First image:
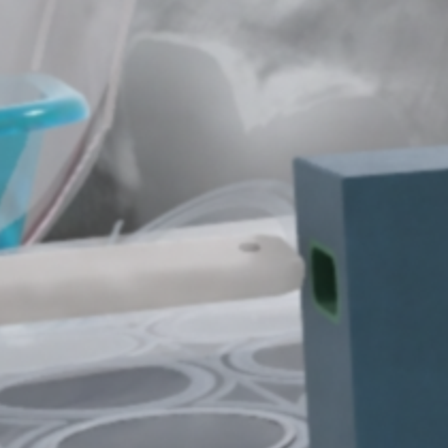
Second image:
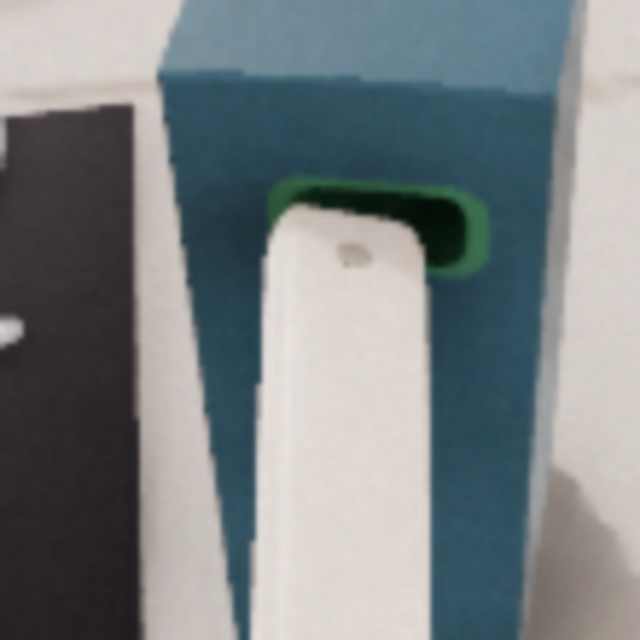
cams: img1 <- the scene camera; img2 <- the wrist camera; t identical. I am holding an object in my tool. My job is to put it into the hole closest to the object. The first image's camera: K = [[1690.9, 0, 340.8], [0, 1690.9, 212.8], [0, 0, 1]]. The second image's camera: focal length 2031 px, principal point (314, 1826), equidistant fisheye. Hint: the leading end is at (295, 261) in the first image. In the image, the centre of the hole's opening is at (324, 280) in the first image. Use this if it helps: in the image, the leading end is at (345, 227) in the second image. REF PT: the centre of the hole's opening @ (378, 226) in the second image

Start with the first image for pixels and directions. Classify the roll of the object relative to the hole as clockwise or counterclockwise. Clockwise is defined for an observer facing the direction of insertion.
Clockwise
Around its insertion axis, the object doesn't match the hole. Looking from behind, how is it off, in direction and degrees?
Clockwise by 15°
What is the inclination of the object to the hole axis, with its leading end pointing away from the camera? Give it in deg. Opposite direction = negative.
+8
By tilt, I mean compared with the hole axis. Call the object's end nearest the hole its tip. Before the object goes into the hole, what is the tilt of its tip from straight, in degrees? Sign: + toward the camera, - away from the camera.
-8°
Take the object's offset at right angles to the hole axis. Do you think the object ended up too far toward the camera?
No
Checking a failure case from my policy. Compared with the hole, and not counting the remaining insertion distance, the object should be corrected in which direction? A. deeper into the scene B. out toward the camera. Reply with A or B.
B
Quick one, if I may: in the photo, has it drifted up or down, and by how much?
Up, 3 mm
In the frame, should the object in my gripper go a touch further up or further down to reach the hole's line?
down
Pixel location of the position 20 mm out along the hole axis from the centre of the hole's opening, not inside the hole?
(182, 294)
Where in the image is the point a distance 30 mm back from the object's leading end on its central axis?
(85, 282)
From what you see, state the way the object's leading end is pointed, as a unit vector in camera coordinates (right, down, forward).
[0.92, -0.08, 0.38]
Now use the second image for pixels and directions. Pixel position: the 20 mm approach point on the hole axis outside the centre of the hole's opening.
(340, 386)
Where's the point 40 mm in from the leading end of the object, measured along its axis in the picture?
(342, 581)
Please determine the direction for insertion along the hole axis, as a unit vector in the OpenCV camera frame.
[0.16, -0.99, 0.06]
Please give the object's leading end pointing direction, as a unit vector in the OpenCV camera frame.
[0.01, -1.00, 0.09]
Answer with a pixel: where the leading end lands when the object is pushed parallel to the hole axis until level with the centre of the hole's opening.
(352, 201)
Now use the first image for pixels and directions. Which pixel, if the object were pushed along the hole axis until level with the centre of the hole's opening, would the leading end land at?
(319, 259)
